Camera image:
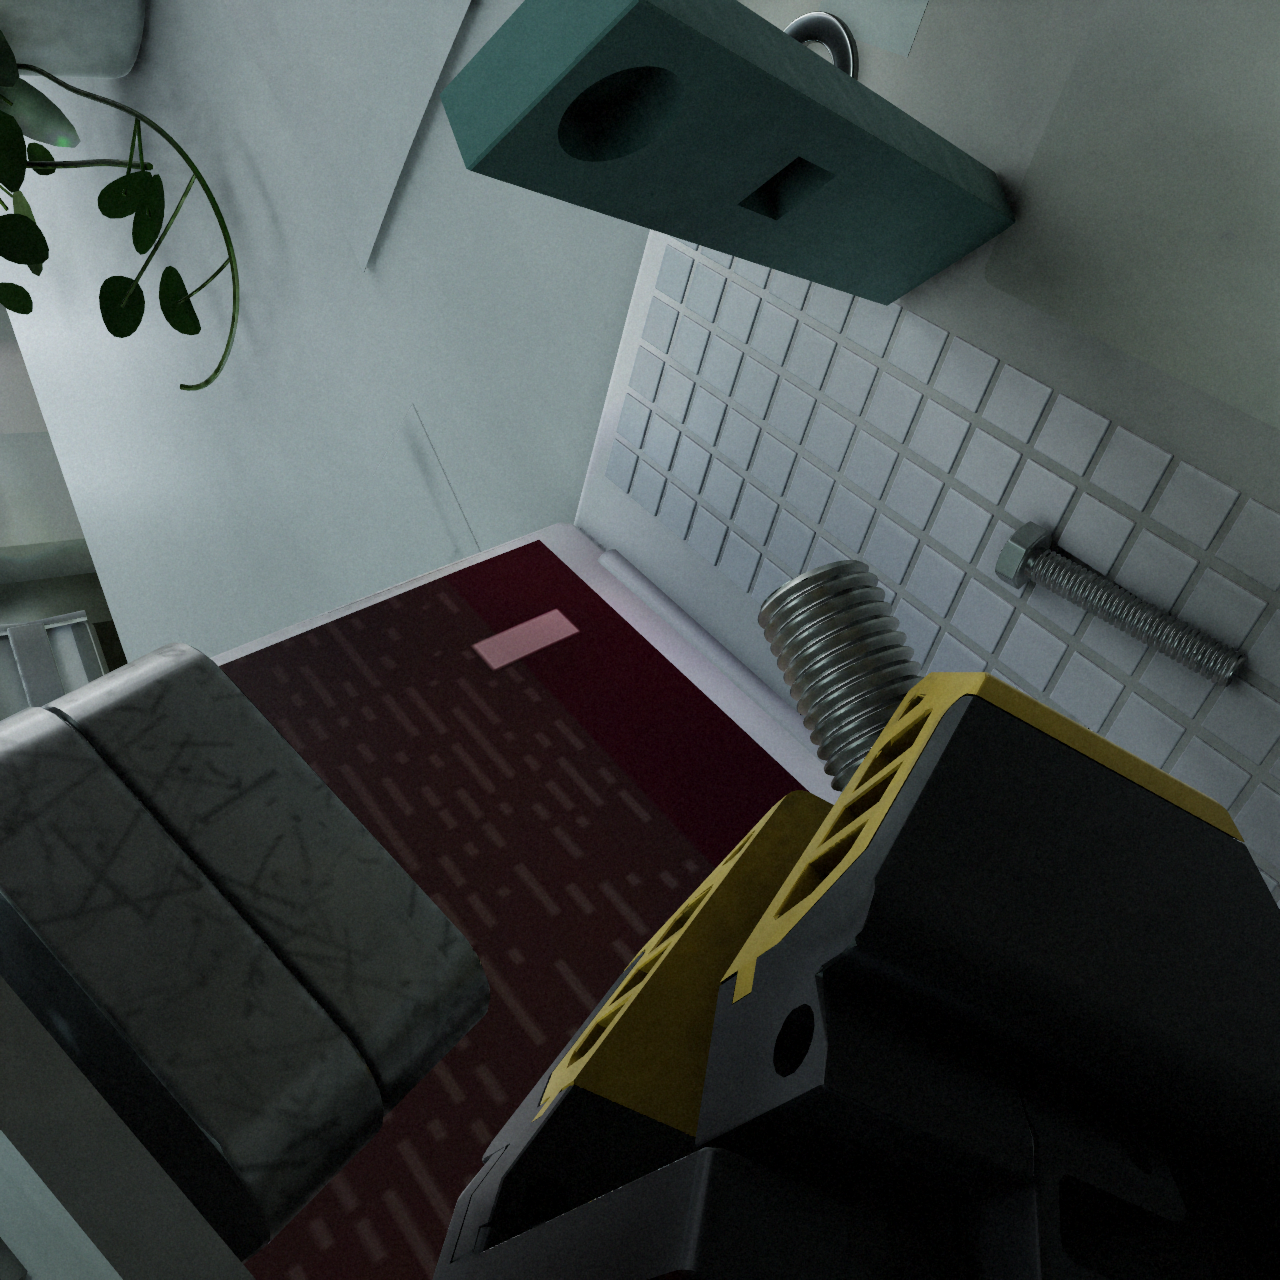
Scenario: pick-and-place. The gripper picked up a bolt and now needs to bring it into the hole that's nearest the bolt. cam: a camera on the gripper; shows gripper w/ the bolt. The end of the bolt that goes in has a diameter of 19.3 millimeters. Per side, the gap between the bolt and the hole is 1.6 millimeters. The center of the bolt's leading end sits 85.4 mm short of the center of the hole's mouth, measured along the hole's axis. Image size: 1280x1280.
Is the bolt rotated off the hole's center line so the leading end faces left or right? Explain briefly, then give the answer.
Leading end at (810, 588)
20 mm back along its center line: (864, 704)
If it were straight, that would be at (857, 709)
The difference has a component of 8.0 px right
At about 6.76 px/mm, that's 8.0 / 6.76 = 1.2 mm
Its rear end leans asin(1.2 / 20) = 3° that way, so its leading end points left
Answer: left
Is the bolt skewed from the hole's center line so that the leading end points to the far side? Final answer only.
yes
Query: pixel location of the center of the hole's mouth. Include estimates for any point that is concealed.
(621, 116)
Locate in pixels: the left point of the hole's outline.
(560, 145)
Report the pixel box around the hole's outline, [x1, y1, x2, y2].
[557, 66, 684, 161]
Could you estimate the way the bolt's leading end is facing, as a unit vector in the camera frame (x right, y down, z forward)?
[-0.35, -0.88, 0.32]
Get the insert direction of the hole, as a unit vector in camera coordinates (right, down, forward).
[-0.34, -0.93, 0.15]
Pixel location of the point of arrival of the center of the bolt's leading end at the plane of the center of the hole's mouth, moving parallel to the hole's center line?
(623, 114)
